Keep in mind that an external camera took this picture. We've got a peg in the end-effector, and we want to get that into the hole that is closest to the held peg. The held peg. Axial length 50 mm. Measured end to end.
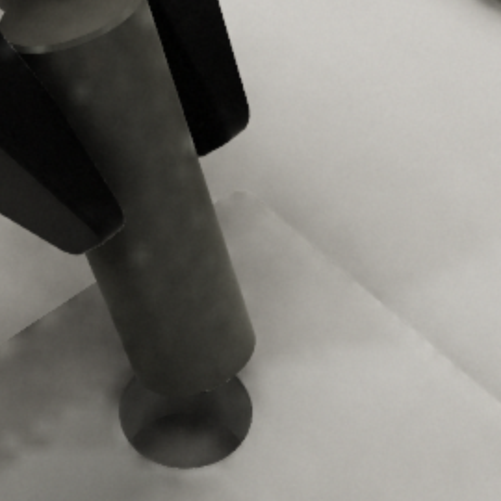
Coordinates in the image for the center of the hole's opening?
[185, 410]

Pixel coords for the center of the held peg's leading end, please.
[195, 354]

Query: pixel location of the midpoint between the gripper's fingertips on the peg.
[168, 186]

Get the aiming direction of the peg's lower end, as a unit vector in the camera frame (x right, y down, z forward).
[0.24, 0.72, 0.65]

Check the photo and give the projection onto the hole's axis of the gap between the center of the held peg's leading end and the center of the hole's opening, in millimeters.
4.3

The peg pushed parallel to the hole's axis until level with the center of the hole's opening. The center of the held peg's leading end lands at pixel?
[194, 373]

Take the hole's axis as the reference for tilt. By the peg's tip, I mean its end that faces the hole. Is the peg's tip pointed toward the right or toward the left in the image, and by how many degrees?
Toward the right, 16°

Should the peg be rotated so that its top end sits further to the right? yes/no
yes

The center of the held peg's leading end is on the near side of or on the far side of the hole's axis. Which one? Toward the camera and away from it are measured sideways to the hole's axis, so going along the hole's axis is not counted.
far side

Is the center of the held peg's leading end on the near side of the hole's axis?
no

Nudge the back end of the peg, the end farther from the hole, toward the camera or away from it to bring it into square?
Toward the camera

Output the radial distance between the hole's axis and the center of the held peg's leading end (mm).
5.9
